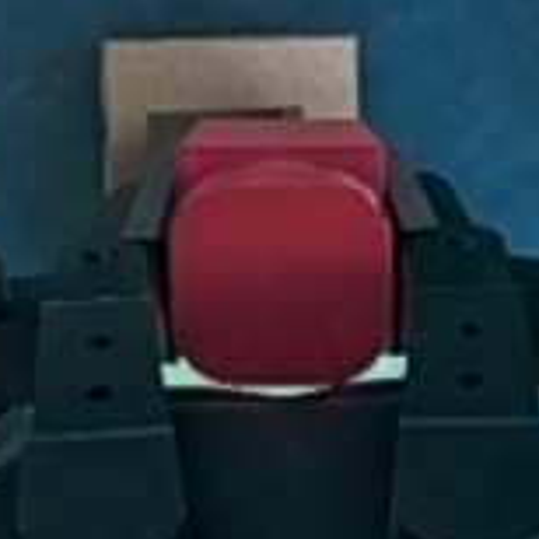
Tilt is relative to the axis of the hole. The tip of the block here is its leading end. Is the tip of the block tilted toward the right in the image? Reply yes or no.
yes
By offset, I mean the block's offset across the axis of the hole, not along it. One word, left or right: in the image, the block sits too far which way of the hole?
right
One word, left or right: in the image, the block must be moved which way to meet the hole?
left
